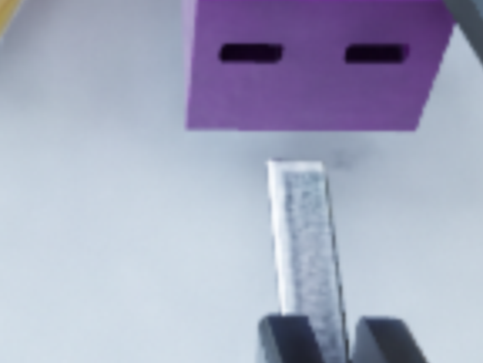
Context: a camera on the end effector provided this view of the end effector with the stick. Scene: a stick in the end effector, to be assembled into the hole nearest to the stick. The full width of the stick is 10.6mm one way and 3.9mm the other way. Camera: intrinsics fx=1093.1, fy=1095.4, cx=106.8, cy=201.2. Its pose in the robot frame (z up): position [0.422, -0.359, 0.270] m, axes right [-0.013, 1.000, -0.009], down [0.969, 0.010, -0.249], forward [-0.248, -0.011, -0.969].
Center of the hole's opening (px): (251, 53)
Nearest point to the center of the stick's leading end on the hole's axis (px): (258, 155)

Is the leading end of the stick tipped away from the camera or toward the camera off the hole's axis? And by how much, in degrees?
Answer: Away, 1 deg

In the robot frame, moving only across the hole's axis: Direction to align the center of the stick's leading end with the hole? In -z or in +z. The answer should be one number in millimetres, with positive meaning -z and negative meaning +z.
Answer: -2

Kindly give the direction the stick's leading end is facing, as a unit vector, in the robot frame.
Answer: [-0.94, 0.00, -0.35]
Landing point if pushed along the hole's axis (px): (285, 62)
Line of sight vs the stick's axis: 54 deg

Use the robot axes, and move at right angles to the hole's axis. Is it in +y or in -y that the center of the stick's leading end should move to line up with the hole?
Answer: -y

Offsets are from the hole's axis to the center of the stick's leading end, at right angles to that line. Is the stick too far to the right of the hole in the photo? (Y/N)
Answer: Y

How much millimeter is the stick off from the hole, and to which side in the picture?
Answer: 6 mm to the right

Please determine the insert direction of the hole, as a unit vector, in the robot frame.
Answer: [-0.95, 0.00, -0.32]
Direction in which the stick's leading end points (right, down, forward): [0.01, -0.82, 0.57]
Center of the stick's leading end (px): (295, 164)
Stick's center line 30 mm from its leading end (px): (311, 309)

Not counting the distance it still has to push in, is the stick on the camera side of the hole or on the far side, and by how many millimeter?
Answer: On the far side, 4 mm.
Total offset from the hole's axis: 7 mm
